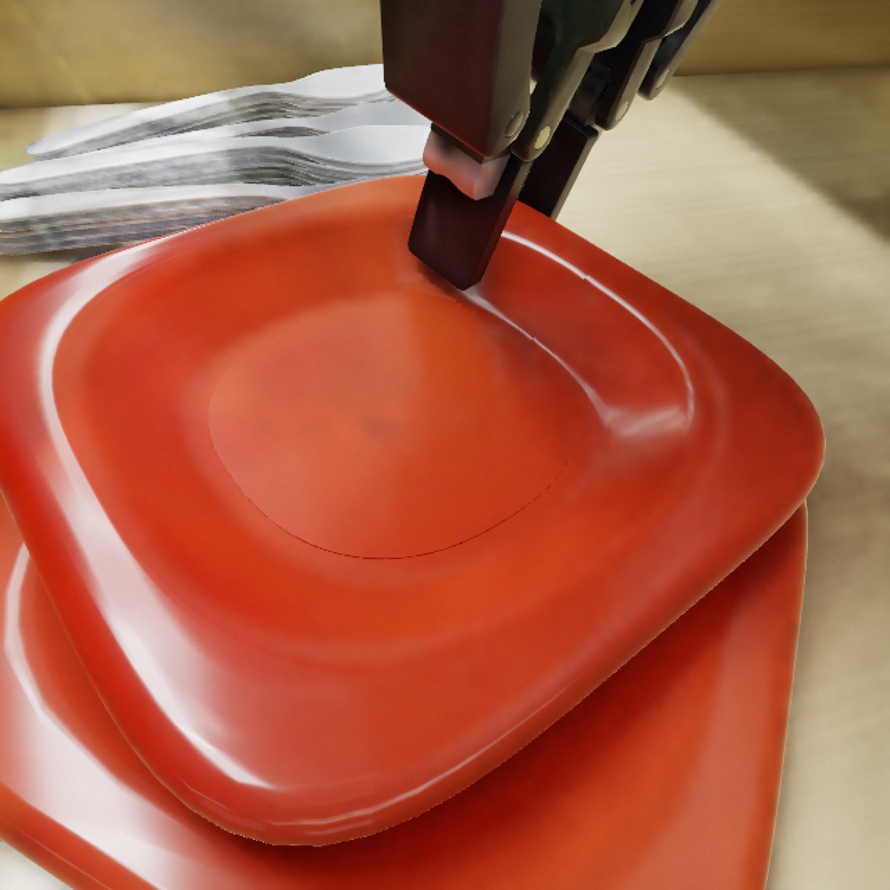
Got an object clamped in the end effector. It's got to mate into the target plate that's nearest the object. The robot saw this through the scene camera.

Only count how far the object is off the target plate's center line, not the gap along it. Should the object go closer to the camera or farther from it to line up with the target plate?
Closer

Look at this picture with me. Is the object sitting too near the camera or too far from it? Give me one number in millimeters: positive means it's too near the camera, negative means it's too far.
-25.7 mm

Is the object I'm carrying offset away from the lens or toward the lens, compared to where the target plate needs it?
It's offset away from the lens.

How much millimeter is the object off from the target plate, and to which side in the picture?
3.3 mm to the left
